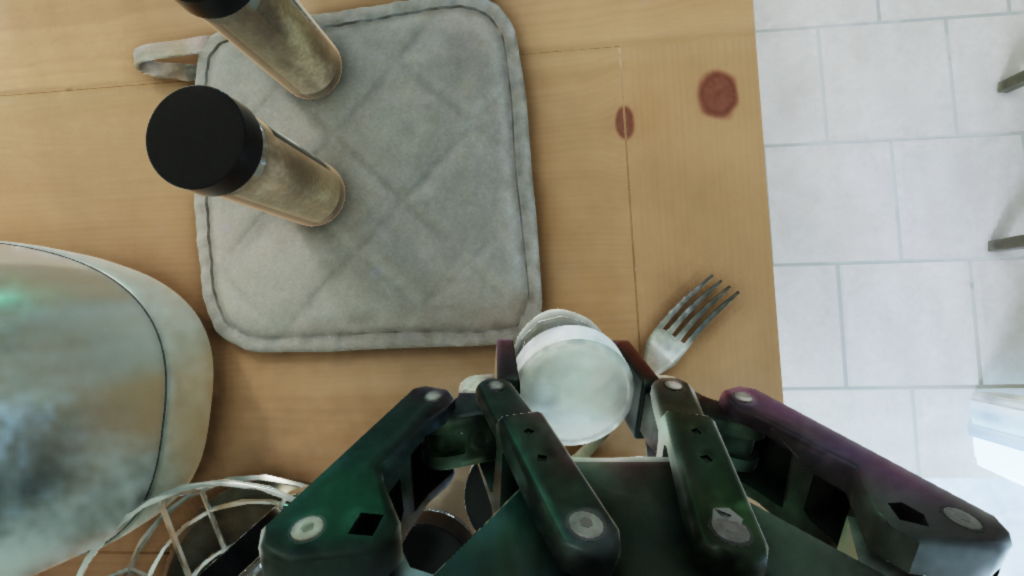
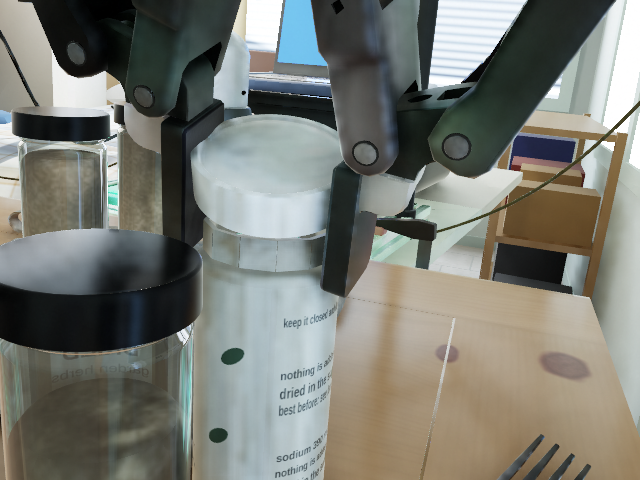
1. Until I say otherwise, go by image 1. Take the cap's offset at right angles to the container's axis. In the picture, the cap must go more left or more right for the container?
More left

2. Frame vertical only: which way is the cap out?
Toward the bottom

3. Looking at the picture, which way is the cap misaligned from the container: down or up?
Down

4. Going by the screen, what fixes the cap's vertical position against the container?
Bring it higher

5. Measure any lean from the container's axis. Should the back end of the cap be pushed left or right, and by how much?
Left, 6°

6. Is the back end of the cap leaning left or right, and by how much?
Right, 6°

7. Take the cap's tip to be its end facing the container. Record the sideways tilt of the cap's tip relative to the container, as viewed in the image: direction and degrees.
Left, 6°

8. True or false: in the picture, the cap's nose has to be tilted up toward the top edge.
False

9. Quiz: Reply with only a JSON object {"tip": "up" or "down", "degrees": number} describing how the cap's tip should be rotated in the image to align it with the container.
{"tip": "down", "degrees": 20}
